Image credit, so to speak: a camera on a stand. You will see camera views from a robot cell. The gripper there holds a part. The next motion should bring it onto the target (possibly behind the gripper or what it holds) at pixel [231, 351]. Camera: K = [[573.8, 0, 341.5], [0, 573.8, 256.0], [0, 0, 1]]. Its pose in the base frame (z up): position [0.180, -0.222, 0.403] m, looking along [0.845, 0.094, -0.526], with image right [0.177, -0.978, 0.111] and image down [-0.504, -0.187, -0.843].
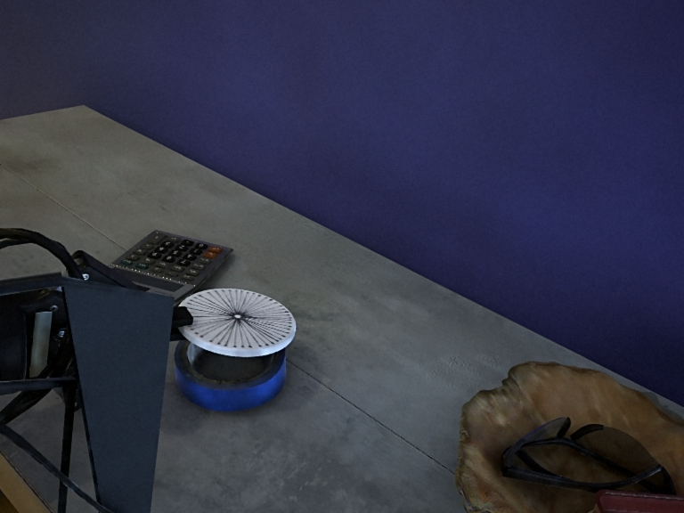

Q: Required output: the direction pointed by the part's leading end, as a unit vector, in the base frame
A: [-0.16, 0.07, -0.98]
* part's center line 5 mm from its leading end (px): (237, 319)
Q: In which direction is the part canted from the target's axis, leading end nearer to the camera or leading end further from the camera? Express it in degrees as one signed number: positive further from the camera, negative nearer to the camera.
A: -7
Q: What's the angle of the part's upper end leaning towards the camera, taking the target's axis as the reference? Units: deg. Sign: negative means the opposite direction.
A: -7
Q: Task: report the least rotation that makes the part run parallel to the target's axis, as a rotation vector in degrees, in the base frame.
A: [-4, -9, 0]
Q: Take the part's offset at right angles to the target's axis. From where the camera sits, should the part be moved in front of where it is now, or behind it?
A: in front
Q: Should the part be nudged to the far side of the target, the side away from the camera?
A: No
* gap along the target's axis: 18.6 mm
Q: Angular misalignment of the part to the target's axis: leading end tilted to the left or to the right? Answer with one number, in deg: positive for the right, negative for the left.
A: -7
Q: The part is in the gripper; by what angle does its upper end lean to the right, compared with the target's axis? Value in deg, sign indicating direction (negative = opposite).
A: 7
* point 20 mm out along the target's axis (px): (231, 333)
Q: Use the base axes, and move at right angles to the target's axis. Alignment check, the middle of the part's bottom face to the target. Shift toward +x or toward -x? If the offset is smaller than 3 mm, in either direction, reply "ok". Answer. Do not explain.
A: -x
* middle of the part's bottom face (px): (236, 323)
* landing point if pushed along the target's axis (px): (236, 339)
